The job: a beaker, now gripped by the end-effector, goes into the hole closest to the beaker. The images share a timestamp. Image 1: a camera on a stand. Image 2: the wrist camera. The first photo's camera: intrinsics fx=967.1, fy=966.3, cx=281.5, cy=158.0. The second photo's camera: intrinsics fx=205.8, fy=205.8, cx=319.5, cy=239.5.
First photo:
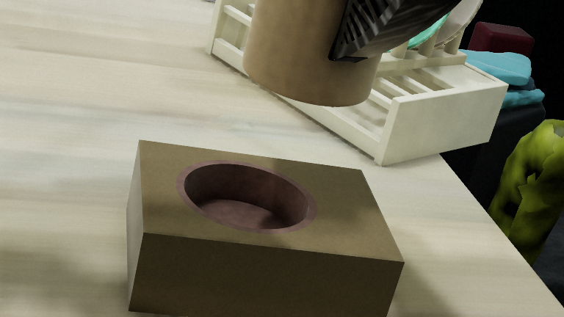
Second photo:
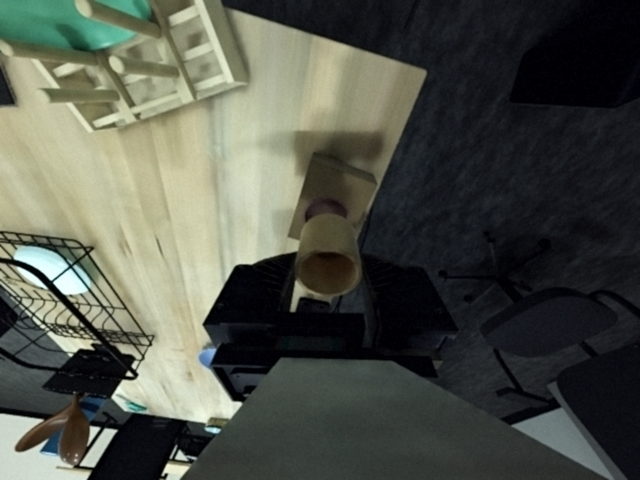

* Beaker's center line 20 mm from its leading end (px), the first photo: x=317, y=35
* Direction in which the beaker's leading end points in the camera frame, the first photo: [-0.23, 0.86, 0.45]
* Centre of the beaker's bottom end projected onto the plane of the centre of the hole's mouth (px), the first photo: x=274, y=198
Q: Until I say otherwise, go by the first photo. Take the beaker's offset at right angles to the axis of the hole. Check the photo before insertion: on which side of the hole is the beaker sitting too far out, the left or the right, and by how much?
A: The right, 12.8 mm
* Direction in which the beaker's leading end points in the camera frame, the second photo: [0.04, -0.58, 0.81]
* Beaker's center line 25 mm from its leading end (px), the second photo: x=328, y=251
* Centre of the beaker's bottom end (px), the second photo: x=328, y=237
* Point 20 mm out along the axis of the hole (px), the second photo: x=325, y=226
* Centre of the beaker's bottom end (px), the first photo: x=305, y=77
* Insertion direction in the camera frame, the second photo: [0.06, -0.58, 0.82]
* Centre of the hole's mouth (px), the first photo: x=247, y=194
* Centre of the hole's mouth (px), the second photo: x=326, y=219
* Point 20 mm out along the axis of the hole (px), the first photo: x=256, y=156
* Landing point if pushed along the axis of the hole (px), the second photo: x=329, y=210
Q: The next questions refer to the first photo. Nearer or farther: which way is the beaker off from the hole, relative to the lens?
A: Farther
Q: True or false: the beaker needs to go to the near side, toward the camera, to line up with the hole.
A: True
